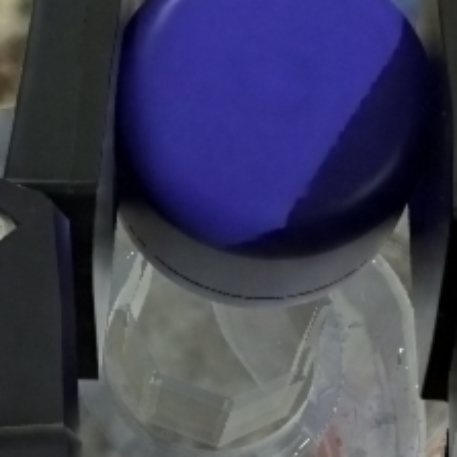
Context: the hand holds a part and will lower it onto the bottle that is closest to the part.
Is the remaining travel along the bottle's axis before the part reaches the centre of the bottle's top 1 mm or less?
No

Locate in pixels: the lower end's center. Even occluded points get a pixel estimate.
(258, 163)

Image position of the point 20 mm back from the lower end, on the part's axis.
(274, 87)

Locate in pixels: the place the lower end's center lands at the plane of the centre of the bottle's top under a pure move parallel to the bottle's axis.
(231, 257)

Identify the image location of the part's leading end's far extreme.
(296, 31)

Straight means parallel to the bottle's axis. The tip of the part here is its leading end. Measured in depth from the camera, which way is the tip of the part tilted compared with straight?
Away from the camera

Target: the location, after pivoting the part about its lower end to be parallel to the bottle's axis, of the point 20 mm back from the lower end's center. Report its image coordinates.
(282, 76)

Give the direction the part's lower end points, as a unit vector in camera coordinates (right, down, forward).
[-0.08, 0.37, 0.93]

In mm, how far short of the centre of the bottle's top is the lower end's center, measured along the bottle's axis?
28.2 mm

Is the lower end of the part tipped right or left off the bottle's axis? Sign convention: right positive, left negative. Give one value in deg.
+1

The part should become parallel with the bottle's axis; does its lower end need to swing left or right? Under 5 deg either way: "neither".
neither

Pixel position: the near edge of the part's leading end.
(217, 304)

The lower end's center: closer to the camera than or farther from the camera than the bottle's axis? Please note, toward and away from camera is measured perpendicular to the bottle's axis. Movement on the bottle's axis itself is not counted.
Farther

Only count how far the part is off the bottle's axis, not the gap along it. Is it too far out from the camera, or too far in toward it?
Too far out from the camera, 5.6 mm.

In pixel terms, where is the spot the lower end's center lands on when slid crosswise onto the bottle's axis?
(251, 217)
